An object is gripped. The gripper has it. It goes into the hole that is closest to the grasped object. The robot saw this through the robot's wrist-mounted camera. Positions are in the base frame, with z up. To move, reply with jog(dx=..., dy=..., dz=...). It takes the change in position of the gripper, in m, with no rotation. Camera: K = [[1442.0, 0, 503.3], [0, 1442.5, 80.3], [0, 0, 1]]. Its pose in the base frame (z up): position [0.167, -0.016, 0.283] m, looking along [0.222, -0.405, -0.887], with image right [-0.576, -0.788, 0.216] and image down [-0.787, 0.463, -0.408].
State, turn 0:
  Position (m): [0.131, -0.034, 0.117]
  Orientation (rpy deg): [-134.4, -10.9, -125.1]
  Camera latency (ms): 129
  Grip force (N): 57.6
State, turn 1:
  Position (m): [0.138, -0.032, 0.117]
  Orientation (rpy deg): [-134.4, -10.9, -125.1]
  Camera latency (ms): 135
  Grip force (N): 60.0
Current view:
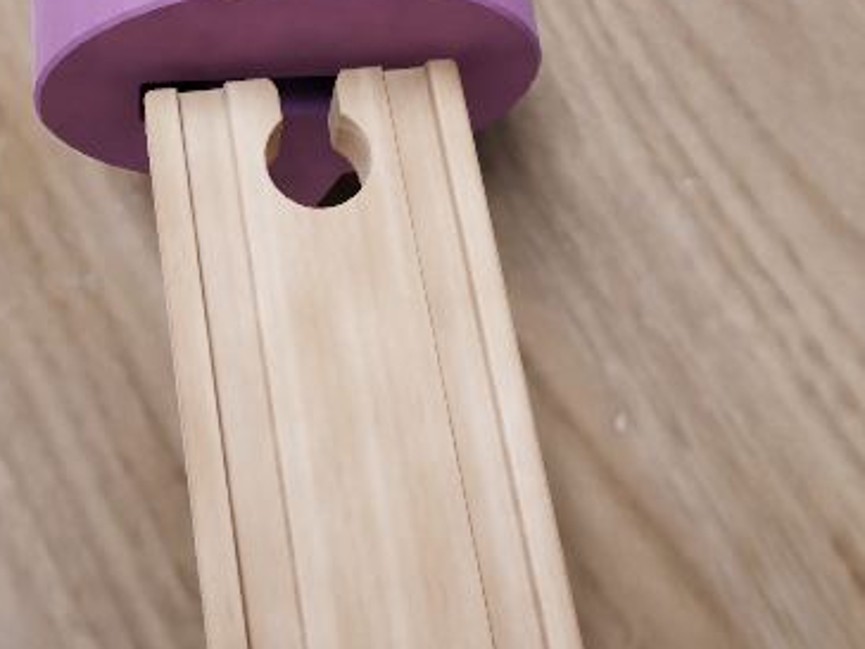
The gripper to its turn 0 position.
jog(dx=-0.007, dy=-0.002, dz=0.000)

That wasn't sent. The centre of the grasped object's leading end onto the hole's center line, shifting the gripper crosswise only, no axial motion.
jog(dx=0.000, dy=0.000, dz=-0.005)
